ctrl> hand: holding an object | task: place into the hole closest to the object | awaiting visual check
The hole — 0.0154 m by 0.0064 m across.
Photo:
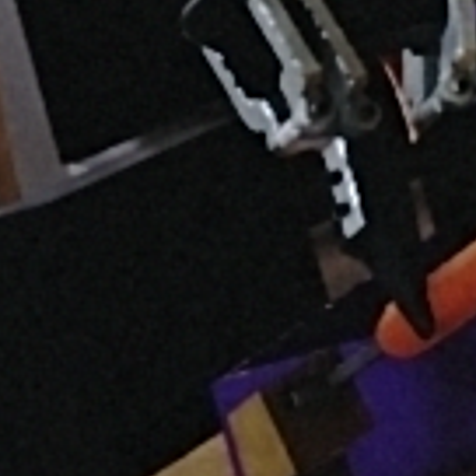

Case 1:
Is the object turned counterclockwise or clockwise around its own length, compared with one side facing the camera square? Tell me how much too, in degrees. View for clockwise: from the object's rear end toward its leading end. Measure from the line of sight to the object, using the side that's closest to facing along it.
Clockwise, 10°

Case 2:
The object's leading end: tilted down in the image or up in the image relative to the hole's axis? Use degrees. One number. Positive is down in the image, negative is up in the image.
-1

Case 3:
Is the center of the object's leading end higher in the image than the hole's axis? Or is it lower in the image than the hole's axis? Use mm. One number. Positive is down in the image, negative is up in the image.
2

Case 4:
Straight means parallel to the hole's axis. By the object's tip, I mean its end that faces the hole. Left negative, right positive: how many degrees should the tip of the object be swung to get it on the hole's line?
2°

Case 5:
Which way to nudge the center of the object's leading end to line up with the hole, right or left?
Left

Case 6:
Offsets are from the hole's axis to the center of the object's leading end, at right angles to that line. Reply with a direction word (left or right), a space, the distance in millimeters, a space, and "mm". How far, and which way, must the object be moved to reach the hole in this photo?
left 2 mm
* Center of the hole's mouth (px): (306, 387)
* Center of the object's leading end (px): (315, 390)
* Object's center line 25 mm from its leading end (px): (352, 363)
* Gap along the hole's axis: 5 mm
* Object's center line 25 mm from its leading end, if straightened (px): (350, 361)
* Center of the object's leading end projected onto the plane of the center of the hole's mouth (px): (307, 396)
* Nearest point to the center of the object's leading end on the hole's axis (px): (313, 381)
